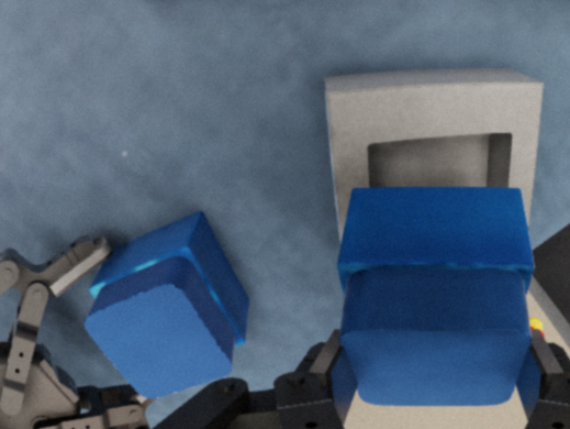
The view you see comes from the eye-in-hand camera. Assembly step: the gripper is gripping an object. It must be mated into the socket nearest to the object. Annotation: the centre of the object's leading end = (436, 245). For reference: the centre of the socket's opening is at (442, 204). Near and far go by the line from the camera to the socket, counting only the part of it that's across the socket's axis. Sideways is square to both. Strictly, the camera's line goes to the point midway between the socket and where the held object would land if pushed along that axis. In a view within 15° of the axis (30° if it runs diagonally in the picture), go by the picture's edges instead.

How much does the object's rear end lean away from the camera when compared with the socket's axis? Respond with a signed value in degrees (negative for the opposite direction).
9
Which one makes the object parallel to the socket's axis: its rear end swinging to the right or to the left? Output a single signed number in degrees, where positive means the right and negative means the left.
21
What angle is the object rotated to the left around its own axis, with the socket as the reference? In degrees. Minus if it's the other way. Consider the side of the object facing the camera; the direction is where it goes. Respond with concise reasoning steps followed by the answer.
Across its leading end, its midline runs from (360, 245) to (511, 245)
Matched to the socket, that would run from (360, 243) to (510, 247)
So it's rolled about 2° to the left
So: 2
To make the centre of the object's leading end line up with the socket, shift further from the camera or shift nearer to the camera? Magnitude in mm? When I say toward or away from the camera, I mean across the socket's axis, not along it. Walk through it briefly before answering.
Leading end at (436, 245), socket at (442, 204)
Gap along the axis ≈ 20.8 mm
Pushed straight in, it lands at (424, 222)
Its miss has a component of 6.1 px further from the camera
Scale that way ≈ 1.88 px/mm
Offset = 6.1 / 1.88 = 3.2 mm
So: 3.2 mm nearer
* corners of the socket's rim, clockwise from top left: (366, 143), (512, 132), (502, 255), (376, 274)
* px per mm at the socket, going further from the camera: 1.9
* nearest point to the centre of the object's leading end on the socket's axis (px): (455, 225)
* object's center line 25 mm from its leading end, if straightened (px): (453, 278)
